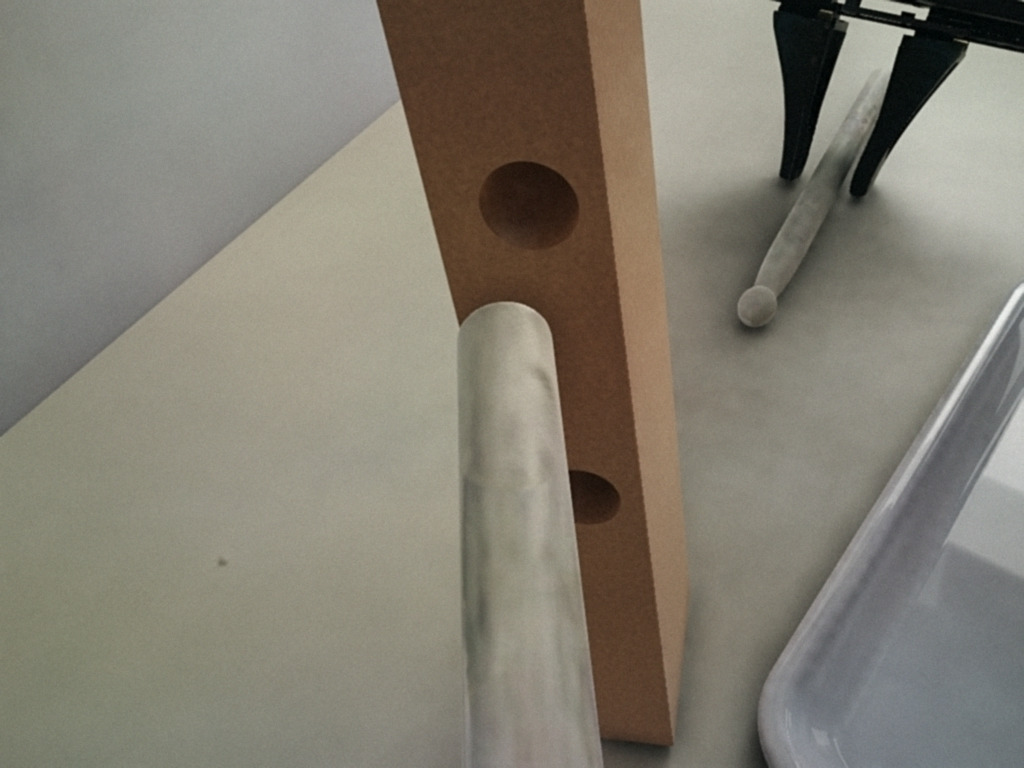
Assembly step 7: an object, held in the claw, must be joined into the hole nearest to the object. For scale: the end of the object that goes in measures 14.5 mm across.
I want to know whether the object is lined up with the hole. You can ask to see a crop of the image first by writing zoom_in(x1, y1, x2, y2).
zoom_in(290, 0, 830, 540)
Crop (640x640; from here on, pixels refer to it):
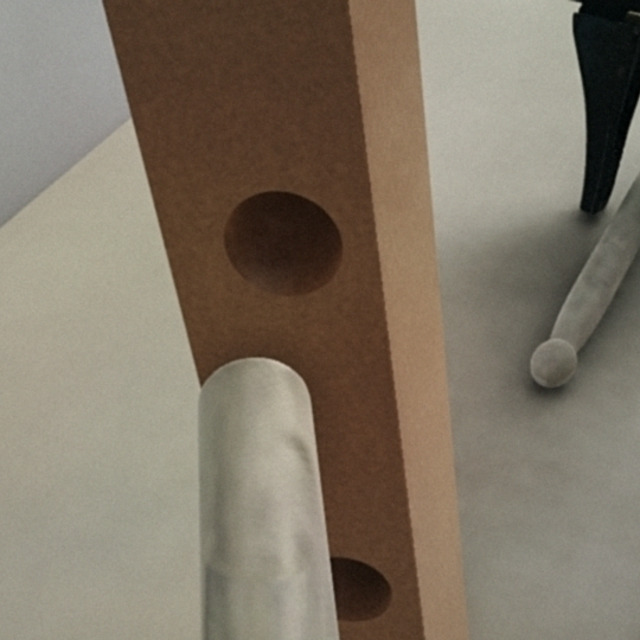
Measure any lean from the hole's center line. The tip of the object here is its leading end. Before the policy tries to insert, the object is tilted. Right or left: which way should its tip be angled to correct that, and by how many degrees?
Right, 15 degrees
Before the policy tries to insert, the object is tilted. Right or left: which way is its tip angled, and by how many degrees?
Left, 15 degrees
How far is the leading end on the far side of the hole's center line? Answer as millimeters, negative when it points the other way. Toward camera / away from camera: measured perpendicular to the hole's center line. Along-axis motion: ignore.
+9
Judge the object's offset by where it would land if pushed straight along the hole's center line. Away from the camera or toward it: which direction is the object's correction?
Toward the camera.
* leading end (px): (253, 392)
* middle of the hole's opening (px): (282, 245)
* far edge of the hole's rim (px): (266, 291)
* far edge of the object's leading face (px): (239, 430)
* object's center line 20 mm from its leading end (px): (260, 504)
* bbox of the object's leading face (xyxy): [200, 351, 306, 431]
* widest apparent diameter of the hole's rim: 121 px
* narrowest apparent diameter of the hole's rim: 101 px
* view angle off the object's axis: 41°
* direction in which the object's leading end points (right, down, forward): [-0.05, -0.69, 0.72]
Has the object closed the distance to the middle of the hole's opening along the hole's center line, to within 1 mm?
no
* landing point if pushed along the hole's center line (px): (286, 300)
